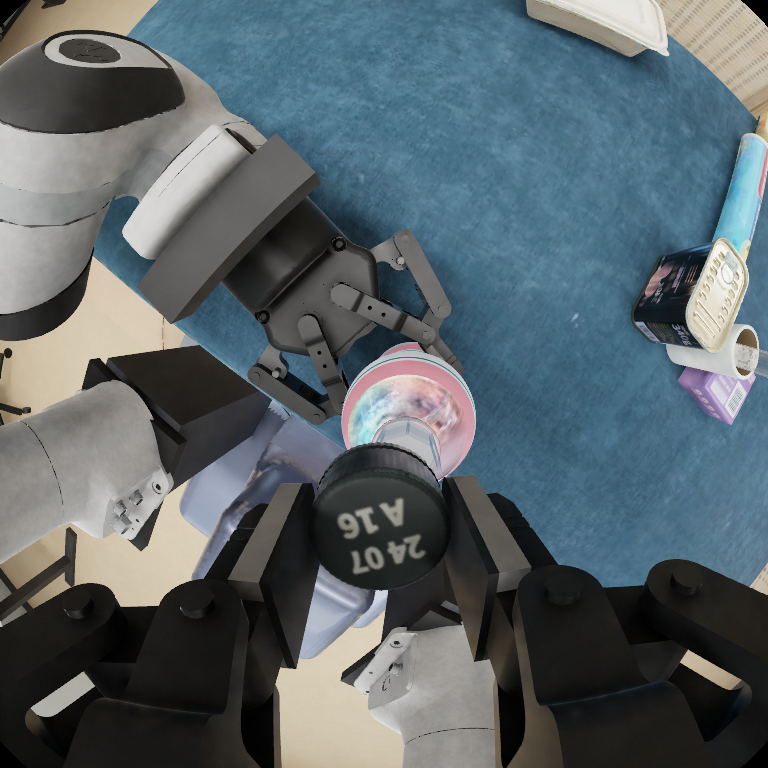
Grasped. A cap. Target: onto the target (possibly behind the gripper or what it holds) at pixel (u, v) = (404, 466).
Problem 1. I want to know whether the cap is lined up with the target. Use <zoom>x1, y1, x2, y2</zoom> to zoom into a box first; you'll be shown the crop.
<zoom>220, 320, 490, 590</zoom>
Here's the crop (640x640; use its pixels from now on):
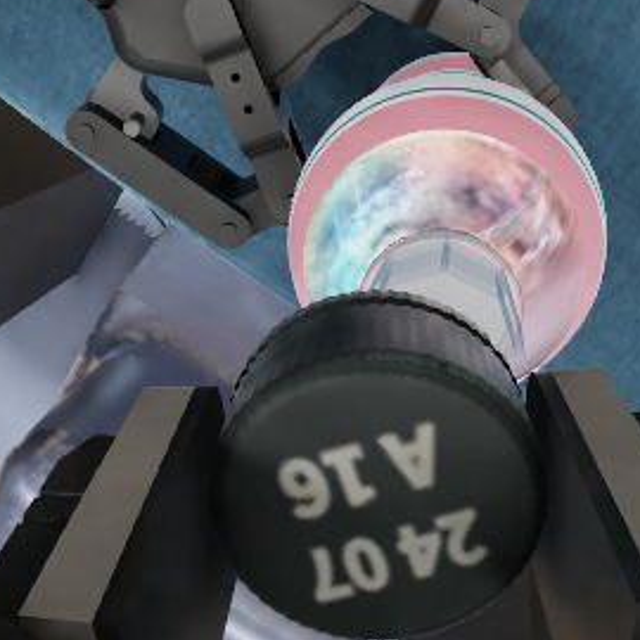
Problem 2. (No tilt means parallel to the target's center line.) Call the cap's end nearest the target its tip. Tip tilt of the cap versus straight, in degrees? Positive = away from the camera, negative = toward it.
+4.3°
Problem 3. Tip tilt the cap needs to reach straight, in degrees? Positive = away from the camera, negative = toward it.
-4.3°
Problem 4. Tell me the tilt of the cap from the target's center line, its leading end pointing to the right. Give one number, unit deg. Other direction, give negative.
-6.0
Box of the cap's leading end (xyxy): [231, 288, 522, 550]
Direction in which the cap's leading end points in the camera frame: [-0.02, -0.10, 0.99]
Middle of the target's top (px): (436, 347)
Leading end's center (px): (377, 428)
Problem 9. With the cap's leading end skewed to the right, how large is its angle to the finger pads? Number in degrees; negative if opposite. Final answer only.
-0.2
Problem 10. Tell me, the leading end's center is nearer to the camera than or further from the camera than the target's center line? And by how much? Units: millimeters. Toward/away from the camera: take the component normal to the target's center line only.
Nearer, 3.8 mm
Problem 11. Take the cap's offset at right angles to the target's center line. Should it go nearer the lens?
No
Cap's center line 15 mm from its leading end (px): (378, 496)
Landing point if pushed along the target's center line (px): (402, 317)
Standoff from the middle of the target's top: 34.2 mm
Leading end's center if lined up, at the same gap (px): (422, 466)
